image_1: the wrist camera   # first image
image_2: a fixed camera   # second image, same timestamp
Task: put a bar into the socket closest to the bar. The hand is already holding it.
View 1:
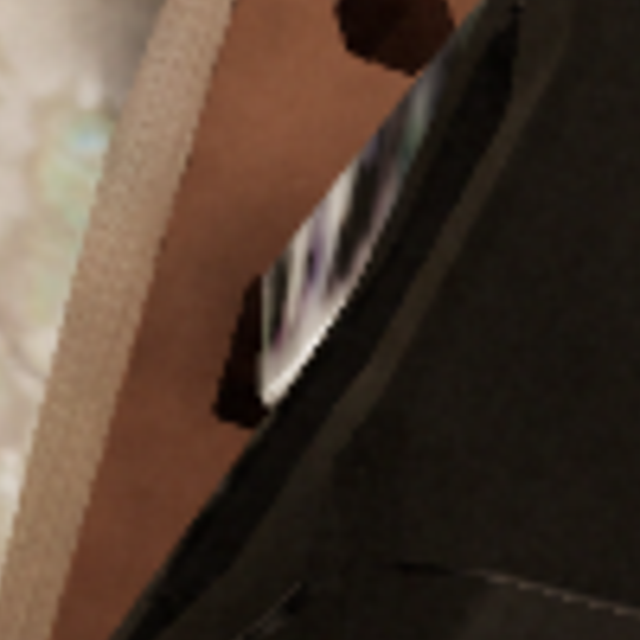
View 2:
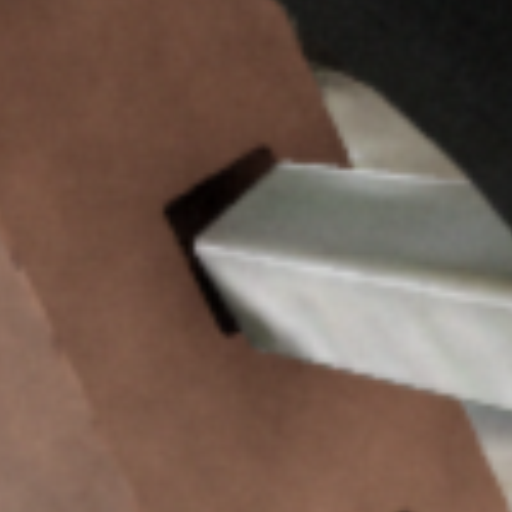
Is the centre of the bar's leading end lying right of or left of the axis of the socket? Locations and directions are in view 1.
right
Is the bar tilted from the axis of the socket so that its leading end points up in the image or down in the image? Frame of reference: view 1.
down
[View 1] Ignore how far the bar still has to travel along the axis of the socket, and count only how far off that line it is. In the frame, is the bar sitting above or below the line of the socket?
Above
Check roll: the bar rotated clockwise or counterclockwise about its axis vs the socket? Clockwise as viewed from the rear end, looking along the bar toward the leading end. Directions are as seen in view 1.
counterclockwise
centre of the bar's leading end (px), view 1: [326, 351]
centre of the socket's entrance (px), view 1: [302, 366]
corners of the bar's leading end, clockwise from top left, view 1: [258, 274], [391, 296], [394, 428], [257, 409]
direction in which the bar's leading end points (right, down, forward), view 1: [-0.43, 0.59, 0.69]
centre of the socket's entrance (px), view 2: [245, 240]
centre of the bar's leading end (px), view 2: [262, 254]
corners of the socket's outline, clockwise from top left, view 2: [160, 206], [266, 141], [327, 273], [224, 341]
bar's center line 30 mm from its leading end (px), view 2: [472, 293]
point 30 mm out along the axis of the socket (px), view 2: [439, 221]
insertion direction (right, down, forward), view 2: [-0.38, 0.05, 0.92]
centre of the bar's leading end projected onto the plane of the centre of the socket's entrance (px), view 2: [242, 256]
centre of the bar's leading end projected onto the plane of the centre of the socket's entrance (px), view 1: [316, 359]
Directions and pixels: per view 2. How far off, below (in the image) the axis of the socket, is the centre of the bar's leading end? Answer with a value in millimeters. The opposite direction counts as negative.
1.7
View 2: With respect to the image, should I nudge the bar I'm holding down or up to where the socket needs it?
up
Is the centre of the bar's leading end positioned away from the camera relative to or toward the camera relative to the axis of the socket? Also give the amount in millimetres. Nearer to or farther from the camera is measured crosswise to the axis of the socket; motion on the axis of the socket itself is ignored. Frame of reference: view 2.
toward, 0.6 mm
